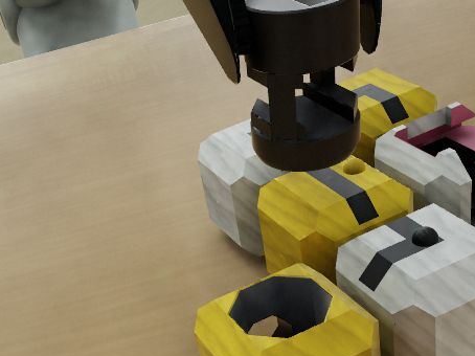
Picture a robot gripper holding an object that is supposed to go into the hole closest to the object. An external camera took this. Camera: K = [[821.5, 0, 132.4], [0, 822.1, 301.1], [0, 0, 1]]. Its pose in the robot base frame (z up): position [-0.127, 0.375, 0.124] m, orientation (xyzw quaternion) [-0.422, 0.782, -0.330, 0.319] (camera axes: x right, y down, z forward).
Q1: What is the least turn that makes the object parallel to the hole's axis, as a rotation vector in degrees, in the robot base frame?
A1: [-3, 1, 0]
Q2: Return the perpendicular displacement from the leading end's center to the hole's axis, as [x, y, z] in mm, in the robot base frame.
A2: [3.7, 6.7, 0.0]
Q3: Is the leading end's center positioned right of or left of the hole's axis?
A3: Right
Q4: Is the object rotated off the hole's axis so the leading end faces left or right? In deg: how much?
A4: 3° left
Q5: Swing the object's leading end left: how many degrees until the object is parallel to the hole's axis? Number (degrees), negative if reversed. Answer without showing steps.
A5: -3
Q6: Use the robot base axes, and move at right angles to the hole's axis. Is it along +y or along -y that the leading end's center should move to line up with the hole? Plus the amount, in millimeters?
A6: 7 mm +y
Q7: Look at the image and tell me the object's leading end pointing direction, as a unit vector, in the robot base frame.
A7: [0.02, 0.05, -1.00]
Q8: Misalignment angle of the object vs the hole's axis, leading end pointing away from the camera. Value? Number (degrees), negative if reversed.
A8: 0
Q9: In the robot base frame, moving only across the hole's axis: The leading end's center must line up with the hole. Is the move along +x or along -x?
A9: +x
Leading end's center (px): [306, 150]
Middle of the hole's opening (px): [280, 305]
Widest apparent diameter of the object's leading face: 104 px
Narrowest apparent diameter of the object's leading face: 47 px
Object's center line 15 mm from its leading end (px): [301, 60]
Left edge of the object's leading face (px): [254, 155]
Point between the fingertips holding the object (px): [307, 66]
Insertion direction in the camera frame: [0.22, 0.78, 0.58]
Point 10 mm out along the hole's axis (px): [273, 260]
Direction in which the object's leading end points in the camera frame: [0.17, 0.80, 0.58]
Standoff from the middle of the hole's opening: 30 mm
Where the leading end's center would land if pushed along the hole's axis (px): [322, 298]
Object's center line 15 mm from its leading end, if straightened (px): [296, 61]
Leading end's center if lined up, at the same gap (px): [258, 158]
